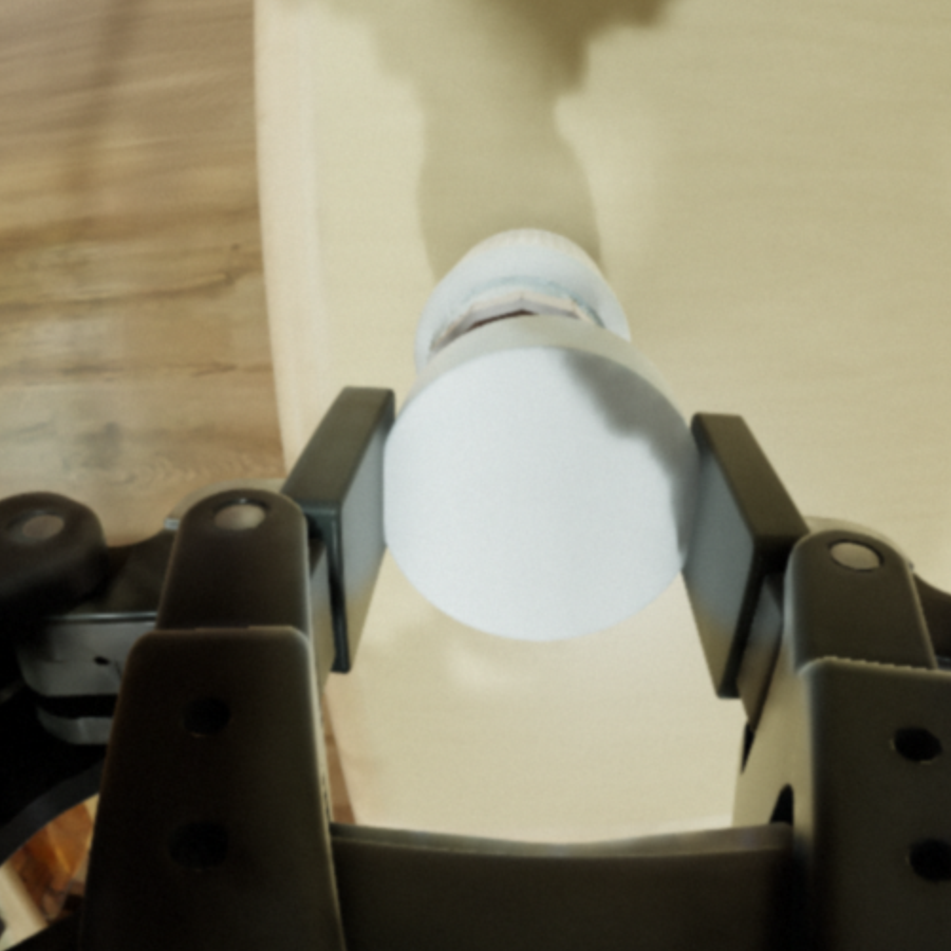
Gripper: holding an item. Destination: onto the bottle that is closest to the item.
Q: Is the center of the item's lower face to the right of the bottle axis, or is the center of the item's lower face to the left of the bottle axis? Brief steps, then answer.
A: Leading end at (540, 458), bottle at (523, 399)
Gap along the axis ≈ 30.7 mm
Pushed straight on, it lands at (540, 400)
Its miss has a component of 17.1 px to the right
Scale that way ≈ 5.34 px/mm
Offset = 17.1 / 5.34 = 3.2 mm
Answer: right
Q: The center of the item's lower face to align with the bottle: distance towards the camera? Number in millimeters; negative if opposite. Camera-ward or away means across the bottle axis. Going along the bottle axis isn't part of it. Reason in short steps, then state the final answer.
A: Leading end at (540, 458), bottle at (523, 399)
Gap along the axis ≈ 30.7 mm
Pushed straight on, it lands at (540, 400)
Its miss has a component of 0.3 px further from the camera
Scale that way ≈ 5.13 px/mm
Offset = 0.3 / 5.13 = 0.1 mm
Answer: 0.1
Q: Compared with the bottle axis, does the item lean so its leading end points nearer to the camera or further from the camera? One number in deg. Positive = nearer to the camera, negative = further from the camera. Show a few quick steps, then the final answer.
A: Leading end at (540, 458)
10 mm back along its center line: (540, 486)
If it were straight, that would be at (541, 483)
The difference has a component of 3.1 px further from the camera
At about 6.66 px/mm, that's 3.1 / 6.66 = 0.5 mm
Its back end leans asin(0.5 / 10) = 3° that way, so its leading end points nearer to the camera
Answer: 3
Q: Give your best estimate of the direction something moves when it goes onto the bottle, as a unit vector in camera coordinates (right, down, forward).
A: [-0.04, -0.27, 0.96]
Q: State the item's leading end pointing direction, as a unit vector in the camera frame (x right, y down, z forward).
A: [-0.03, -0.32, 0.95]
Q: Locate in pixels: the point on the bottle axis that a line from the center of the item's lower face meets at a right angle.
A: (519, 457)
